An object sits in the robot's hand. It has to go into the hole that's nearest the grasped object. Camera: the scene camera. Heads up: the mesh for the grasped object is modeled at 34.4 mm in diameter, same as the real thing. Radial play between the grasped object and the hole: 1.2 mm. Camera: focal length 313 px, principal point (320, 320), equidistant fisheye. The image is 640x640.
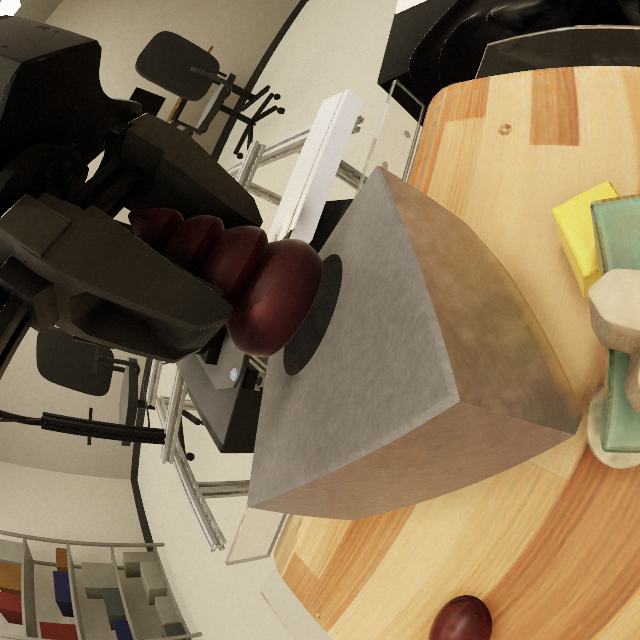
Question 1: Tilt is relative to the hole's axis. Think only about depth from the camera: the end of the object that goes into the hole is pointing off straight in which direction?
Away from the camera
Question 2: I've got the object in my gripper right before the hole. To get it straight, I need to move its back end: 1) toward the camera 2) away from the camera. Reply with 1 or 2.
2
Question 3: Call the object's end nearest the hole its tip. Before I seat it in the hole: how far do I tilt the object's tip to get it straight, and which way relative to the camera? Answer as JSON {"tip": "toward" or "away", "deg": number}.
{"tip": "toward", "deg": 5}
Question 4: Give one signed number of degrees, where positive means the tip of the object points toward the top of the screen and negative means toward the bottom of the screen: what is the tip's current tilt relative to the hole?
-8
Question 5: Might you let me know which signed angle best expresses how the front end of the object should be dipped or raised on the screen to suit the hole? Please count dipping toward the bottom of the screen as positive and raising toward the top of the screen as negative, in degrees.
-8°
